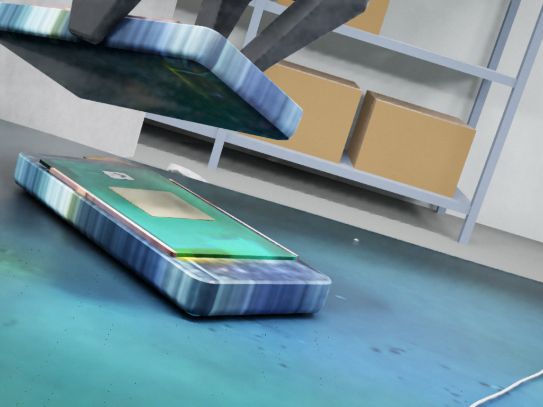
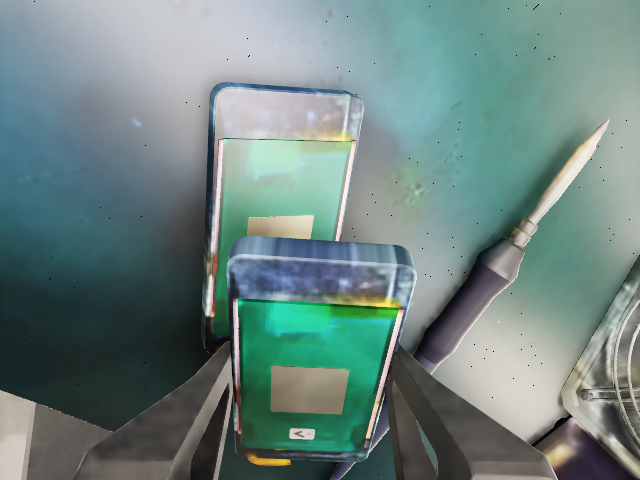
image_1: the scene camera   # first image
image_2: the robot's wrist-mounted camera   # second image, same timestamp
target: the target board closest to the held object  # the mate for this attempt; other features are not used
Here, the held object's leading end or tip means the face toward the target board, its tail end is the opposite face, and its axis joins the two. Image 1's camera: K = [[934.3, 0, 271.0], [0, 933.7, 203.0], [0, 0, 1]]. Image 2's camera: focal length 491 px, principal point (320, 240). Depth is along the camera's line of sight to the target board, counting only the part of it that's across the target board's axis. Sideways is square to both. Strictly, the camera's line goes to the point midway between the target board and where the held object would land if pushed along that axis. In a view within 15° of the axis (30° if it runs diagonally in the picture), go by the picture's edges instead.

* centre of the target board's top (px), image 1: (162, 204)
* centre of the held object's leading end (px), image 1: (128, 86)
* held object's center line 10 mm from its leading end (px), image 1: (140, 60)
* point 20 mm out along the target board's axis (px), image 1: (178, 147)
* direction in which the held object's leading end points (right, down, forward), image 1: [-0.39, 0.90, -0.18]
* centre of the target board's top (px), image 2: (280, 244)
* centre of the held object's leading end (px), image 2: (310, 353)
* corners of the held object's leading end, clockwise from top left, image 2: (235, 231), (410, 242), (362, 435), (241, 430)
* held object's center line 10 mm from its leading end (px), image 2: (310, 375)
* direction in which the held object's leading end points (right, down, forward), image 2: [0.00, -0.62, 0.79]
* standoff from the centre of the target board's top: 31.8 mm
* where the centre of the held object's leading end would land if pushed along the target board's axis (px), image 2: (283, 304)
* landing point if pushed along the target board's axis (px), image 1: (104, 173)
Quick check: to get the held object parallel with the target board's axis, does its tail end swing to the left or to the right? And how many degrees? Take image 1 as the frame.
9.1 degrees left
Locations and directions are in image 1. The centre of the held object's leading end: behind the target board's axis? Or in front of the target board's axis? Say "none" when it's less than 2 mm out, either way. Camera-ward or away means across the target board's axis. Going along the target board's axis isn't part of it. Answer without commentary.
behind
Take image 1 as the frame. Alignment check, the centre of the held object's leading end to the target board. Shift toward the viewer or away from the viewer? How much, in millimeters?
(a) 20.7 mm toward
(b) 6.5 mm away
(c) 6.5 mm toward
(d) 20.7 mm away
a
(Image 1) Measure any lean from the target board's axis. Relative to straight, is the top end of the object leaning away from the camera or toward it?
It leans 21.8 degrees away from the camera.
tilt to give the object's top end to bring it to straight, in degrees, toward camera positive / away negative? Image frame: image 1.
+21.8°
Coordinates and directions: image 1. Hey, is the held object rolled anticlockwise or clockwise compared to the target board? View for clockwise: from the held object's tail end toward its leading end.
anticlockwise
